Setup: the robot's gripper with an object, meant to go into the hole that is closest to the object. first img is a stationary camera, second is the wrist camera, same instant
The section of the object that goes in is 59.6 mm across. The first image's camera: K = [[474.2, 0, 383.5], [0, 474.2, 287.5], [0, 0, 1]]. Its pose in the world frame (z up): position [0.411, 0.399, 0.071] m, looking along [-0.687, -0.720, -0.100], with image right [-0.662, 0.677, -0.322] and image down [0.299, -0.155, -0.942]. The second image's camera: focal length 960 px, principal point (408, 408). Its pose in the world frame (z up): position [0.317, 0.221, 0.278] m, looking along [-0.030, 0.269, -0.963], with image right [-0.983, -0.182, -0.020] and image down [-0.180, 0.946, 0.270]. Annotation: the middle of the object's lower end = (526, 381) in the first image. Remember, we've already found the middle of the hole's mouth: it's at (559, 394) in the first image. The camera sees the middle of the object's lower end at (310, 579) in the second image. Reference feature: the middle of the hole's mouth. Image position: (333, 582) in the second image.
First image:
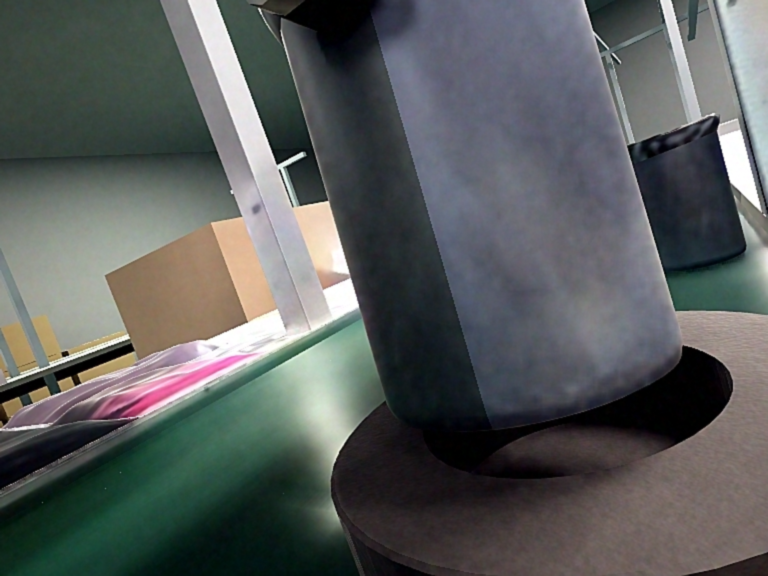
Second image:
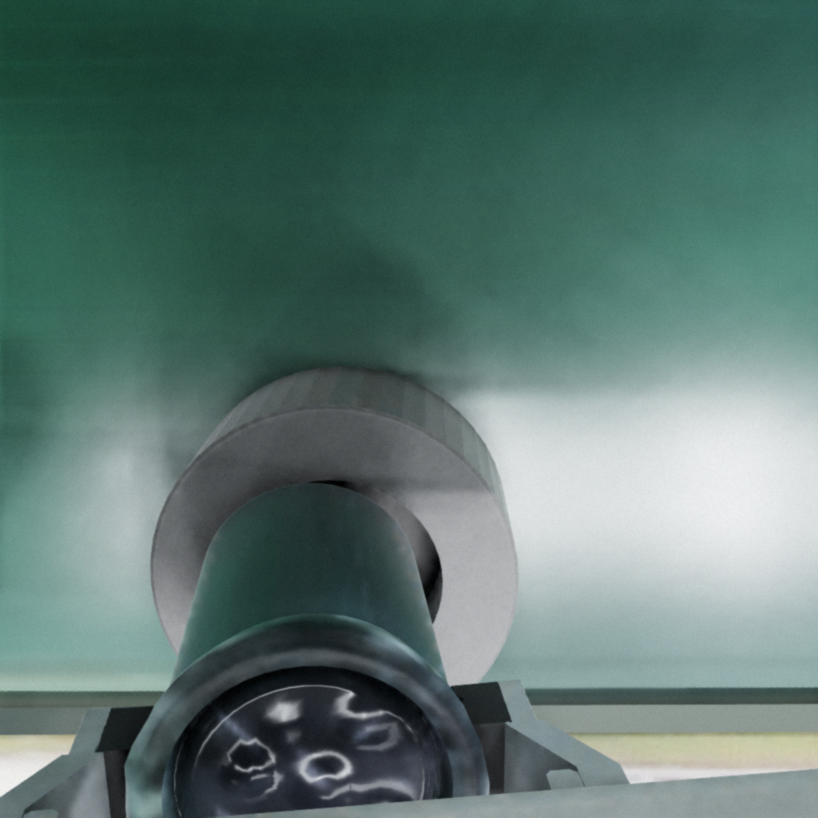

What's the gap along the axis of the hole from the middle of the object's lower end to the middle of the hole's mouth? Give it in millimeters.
6.1 mm
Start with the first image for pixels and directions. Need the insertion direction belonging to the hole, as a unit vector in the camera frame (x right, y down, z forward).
[0.32, 0.94, 0.10]
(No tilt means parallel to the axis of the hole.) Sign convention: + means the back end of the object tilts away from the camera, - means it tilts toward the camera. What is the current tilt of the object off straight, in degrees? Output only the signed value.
+7
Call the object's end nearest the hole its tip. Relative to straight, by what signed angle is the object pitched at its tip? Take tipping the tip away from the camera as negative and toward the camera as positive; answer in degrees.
+7°
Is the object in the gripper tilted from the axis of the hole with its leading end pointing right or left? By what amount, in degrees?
Left, 1 degree
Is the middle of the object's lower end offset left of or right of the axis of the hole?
Left
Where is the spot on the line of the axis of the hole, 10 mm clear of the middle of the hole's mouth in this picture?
(546, 352)
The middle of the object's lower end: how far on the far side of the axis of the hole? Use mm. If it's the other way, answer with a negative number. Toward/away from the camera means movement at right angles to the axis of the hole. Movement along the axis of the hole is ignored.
-4.0
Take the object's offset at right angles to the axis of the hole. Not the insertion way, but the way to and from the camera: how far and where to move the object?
4.0 mm farther from the camera
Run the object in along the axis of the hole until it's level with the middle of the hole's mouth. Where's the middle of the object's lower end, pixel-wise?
(535, 408)
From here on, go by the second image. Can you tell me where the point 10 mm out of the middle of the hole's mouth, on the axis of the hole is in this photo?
(330, 598)
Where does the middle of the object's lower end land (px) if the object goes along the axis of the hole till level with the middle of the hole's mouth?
(313, 570)
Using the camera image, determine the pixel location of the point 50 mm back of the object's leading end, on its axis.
(310, 670)
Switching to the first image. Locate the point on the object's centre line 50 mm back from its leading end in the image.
(461, 156)
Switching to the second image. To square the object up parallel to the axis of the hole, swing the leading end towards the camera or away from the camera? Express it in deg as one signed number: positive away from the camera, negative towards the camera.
-3
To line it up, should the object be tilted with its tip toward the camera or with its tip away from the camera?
Tilt it 3° with its tip toward the camera.
